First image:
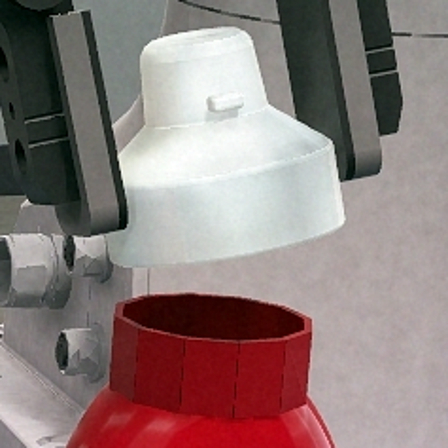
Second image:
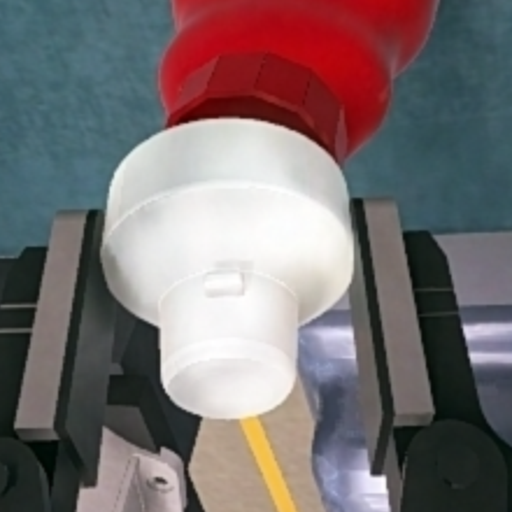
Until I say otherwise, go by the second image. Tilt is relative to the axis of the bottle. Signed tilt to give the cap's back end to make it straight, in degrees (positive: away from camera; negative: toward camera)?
-4°
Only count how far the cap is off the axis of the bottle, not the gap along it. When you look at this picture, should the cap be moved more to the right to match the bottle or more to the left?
right
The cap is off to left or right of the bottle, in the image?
Left
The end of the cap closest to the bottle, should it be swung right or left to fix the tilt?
It should be swung right.
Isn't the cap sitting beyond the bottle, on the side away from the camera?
No
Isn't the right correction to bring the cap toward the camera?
No
